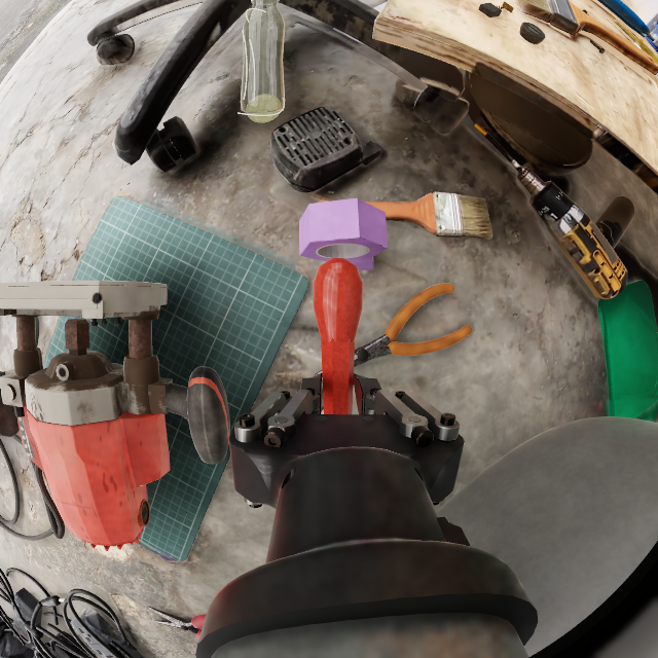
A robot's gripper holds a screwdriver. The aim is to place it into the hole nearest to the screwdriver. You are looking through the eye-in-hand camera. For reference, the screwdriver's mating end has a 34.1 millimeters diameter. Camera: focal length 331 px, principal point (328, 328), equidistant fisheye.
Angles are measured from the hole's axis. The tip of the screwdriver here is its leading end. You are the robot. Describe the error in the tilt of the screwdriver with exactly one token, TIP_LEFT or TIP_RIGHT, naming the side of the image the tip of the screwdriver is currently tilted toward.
TIP_RIGHT
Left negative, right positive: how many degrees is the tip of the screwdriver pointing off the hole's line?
2°
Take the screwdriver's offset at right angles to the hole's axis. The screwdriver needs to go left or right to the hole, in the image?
Right
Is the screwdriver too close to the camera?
Yes.
